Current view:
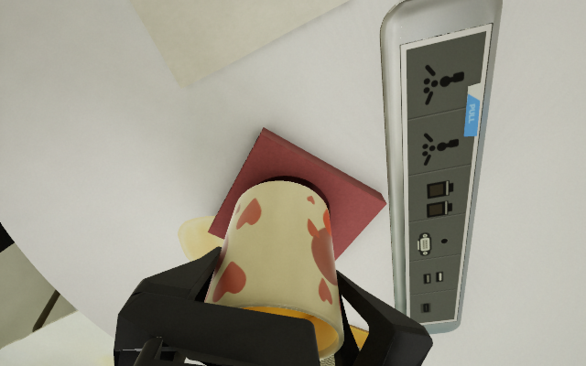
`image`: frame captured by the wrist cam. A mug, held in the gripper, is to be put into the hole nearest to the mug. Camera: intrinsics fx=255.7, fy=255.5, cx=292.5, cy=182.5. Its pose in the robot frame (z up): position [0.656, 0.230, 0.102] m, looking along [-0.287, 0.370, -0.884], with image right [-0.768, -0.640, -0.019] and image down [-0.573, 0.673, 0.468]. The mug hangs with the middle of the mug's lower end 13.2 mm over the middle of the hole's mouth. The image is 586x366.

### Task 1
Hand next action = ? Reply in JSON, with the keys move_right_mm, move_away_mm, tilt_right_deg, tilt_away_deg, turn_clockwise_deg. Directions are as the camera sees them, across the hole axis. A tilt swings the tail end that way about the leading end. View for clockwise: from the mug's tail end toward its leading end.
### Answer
{"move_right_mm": 3.7, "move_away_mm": 8.2, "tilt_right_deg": 0, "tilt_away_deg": -10, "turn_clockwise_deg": 0}

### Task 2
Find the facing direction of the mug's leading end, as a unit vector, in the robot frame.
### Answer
[0.10, -0.14, -0.98]

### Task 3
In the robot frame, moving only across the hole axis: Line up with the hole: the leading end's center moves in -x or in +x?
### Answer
-x

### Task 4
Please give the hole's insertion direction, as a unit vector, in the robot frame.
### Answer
[0.00, 0.00, -1.00]

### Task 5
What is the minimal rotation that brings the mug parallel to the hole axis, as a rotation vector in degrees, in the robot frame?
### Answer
[8, 6, 0]

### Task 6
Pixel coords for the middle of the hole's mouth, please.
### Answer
(286, 215)

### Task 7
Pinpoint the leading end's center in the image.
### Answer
(281, 215)

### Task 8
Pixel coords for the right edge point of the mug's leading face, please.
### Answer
(327, 219)

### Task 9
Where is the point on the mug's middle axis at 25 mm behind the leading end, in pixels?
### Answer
(279, 238)

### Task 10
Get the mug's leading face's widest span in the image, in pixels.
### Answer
92 px

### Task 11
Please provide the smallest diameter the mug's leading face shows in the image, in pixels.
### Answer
65 px

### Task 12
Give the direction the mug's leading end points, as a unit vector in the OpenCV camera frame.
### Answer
[0.03, -0.62, 0.79]

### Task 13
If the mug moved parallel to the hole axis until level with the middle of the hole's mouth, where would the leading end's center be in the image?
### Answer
(282, 207)

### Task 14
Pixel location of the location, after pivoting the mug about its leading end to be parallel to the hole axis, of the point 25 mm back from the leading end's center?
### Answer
(280, 234)

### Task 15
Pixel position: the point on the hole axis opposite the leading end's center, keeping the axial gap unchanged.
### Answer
(285, 224)
